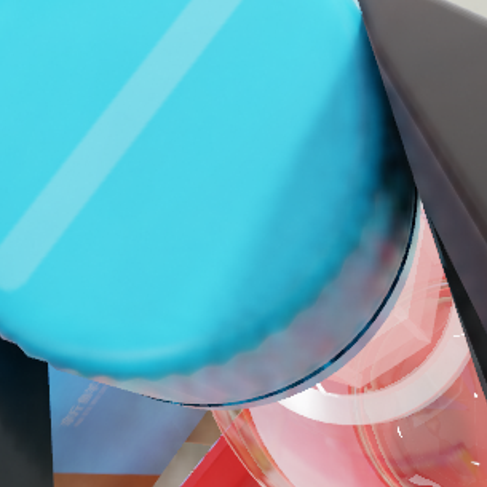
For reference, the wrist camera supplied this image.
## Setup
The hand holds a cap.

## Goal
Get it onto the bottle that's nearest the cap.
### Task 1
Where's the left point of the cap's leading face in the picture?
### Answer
(40, 213)
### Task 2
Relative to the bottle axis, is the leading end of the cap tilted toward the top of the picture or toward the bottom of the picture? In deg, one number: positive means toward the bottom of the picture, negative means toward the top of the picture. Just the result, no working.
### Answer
-1
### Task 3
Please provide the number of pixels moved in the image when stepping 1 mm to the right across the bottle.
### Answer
9.6
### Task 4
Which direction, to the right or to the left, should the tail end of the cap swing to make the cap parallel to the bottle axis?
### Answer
Left
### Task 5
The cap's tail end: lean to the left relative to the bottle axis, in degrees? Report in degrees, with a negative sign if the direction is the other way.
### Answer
-4
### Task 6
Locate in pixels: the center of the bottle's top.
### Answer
(305, 244)
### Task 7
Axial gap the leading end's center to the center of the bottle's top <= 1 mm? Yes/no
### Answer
No
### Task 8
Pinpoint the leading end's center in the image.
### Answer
(219, 198)
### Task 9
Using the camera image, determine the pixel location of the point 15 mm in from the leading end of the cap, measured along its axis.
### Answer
(160, 138)
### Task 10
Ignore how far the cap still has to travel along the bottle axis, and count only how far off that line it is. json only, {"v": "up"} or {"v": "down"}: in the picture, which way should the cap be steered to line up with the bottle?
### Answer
{"v": "up"}
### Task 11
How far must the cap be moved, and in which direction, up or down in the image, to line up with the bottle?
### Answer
3.0 mm up
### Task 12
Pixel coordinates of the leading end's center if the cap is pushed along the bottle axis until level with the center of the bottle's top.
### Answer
(309, 273)
